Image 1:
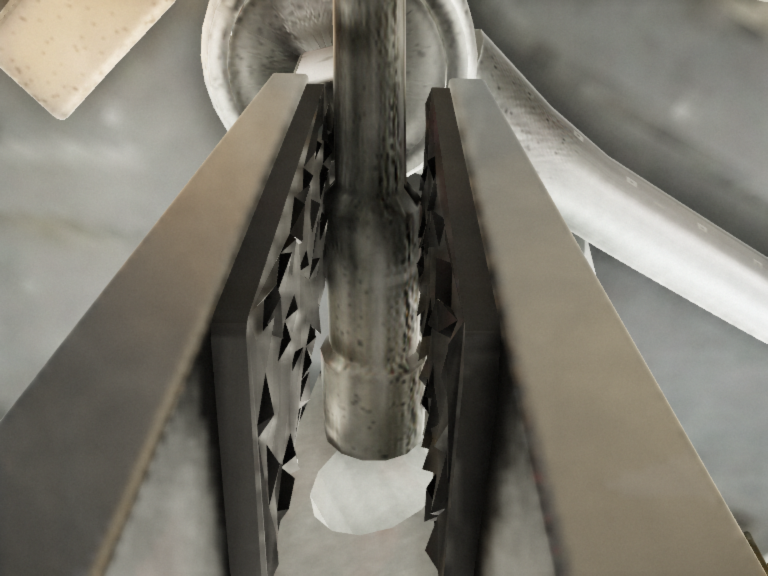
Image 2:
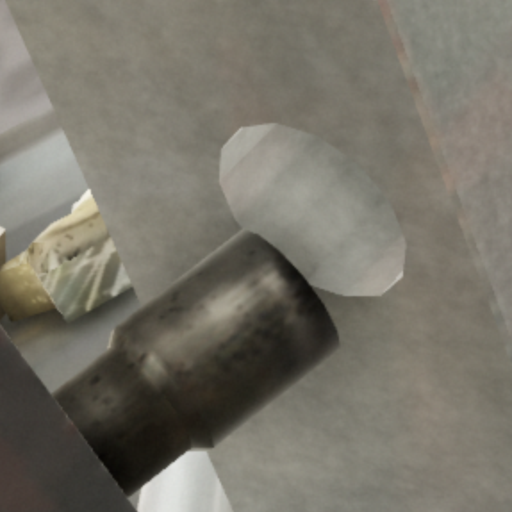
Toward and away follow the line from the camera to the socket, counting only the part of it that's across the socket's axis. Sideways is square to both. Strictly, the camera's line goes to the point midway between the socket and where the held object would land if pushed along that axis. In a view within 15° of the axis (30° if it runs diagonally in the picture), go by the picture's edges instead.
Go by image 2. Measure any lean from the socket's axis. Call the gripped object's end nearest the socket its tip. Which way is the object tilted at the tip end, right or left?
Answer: Right
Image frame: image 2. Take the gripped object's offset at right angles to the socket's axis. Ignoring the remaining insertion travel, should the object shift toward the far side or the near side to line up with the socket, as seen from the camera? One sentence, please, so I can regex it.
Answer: It should shift toward the near side.
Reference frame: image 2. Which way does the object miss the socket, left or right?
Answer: right
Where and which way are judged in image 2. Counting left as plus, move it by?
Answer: 3.1 mm
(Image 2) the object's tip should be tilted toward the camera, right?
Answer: no
